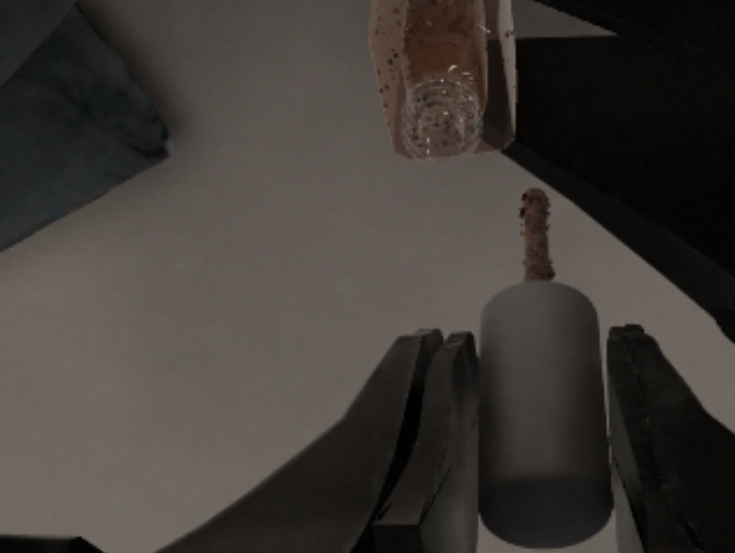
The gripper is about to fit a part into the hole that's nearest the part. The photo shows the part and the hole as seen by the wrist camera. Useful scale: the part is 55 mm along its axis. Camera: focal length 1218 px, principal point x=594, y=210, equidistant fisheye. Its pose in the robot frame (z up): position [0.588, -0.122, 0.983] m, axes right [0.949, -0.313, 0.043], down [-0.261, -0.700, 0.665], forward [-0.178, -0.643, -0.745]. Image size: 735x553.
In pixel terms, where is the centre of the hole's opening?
x=440, y=140

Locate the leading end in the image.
x=534, y=196

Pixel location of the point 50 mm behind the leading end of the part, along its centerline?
x=544, y=485

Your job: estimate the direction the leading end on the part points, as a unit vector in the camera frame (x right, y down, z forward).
[-0.06, -0.64, 0.76]

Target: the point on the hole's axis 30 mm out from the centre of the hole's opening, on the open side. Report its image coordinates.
x=427, y=290

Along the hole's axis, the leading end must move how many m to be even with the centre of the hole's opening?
0.008 m

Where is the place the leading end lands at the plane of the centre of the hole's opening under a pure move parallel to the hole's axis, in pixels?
x=533, y=159

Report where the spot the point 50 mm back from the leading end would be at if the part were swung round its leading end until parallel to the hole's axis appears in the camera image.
x=537, y=493

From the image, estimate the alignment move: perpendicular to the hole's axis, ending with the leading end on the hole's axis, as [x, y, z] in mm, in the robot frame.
[-11.3, 8.1, 0.0]

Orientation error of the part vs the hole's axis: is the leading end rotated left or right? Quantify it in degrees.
left, 1°

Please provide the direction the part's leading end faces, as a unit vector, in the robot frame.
[-0.02, -0.02, -1.00]

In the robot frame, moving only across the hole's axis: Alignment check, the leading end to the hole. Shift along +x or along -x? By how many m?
-x, 0.011 m

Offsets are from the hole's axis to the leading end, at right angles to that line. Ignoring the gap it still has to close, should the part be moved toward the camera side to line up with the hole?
Yes

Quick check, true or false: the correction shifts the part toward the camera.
True

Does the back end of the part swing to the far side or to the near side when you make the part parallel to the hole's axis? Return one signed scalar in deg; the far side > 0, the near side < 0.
2

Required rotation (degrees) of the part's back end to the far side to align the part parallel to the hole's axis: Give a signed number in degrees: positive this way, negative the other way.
2
